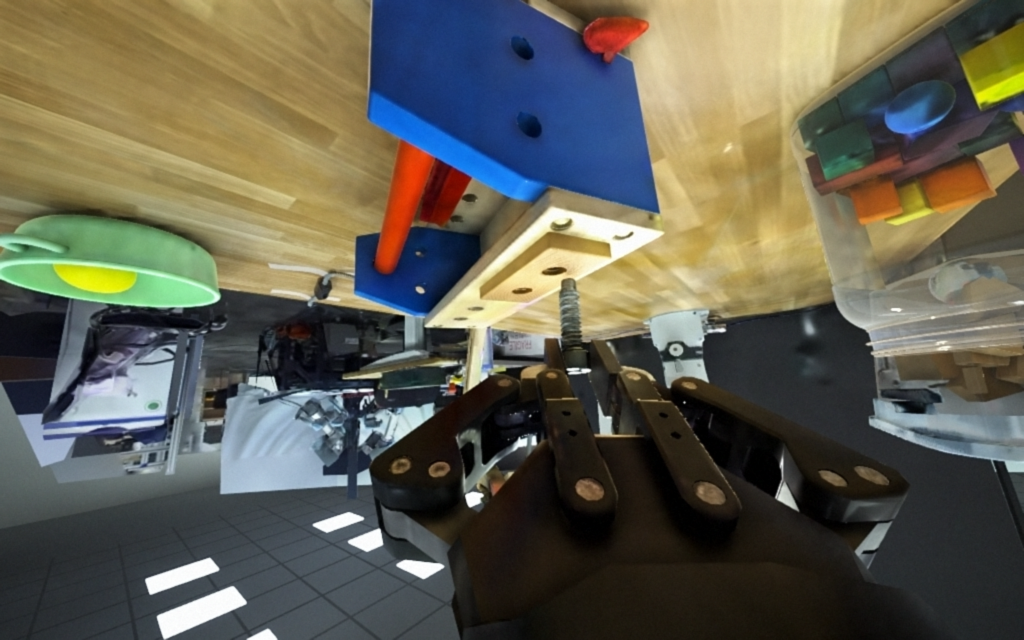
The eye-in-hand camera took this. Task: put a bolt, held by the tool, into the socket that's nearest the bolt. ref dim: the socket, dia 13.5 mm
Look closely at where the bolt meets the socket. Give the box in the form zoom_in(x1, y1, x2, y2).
zoom_in(510, 240, 620, 350)
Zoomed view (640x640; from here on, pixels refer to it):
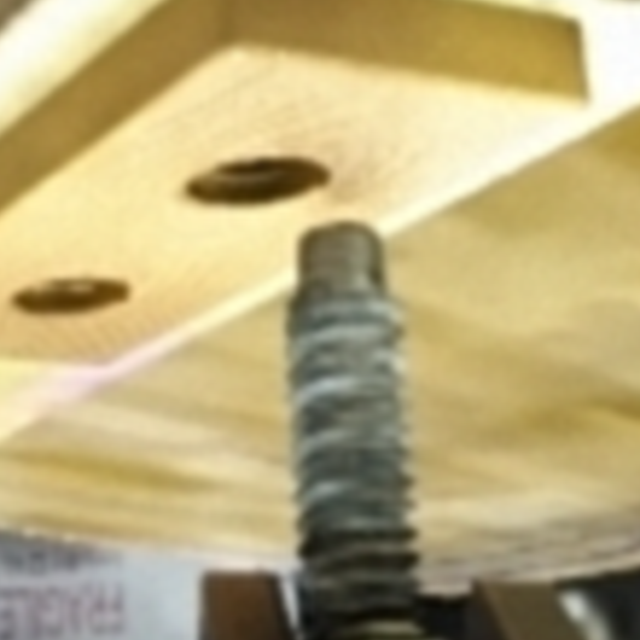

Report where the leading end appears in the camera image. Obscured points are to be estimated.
[338, 235]

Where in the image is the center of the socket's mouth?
[257, 184]

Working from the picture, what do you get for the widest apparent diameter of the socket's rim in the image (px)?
143 px

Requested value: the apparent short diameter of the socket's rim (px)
49 px

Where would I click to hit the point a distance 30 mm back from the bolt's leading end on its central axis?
[357, 536]

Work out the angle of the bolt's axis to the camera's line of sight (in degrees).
66.8°

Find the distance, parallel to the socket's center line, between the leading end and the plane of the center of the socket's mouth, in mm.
5 mm

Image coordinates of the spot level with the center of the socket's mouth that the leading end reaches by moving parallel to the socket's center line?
[333, 189]

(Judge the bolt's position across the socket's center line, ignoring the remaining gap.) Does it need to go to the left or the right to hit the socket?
left

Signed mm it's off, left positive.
-7 mm

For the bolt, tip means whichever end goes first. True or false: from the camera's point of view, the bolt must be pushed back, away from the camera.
False

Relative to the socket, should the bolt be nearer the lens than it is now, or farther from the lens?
Nearer

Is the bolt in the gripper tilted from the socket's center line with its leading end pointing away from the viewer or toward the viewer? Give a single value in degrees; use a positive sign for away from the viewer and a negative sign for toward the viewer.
5.1

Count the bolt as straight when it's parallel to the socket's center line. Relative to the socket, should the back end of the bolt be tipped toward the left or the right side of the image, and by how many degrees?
Toward the right side, 2.7 degrees

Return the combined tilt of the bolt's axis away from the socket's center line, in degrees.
5.8°
